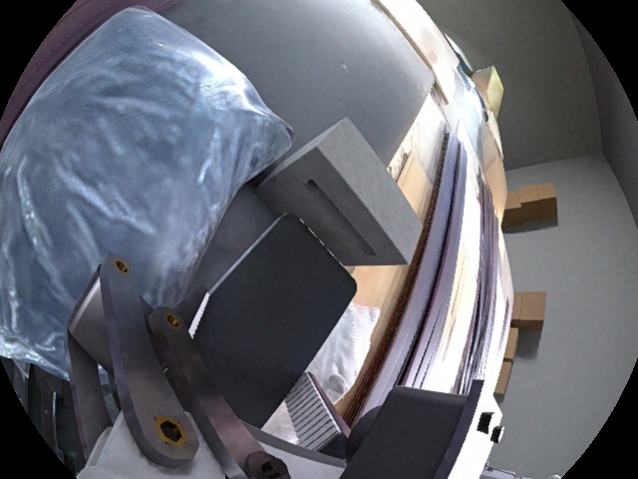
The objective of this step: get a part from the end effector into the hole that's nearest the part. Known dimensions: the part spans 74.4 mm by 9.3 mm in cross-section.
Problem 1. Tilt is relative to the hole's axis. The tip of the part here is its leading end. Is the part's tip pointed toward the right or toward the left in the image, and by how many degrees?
Toward the right, 4.6°

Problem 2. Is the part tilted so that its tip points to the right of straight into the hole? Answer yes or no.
yes

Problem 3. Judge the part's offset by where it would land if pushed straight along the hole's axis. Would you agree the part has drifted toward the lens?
No

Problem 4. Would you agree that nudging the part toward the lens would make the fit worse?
No

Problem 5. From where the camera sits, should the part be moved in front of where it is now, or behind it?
in front

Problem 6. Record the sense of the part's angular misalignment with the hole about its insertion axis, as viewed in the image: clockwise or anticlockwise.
anticlockwise

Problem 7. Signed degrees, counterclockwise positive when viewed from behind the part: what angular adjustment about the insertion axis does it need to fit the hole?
-6.5

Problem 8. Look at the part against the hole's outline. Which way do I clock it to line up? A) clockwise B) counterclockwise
A

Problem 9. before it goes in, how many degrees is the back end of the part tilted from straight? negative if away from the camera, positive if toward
+4.2°
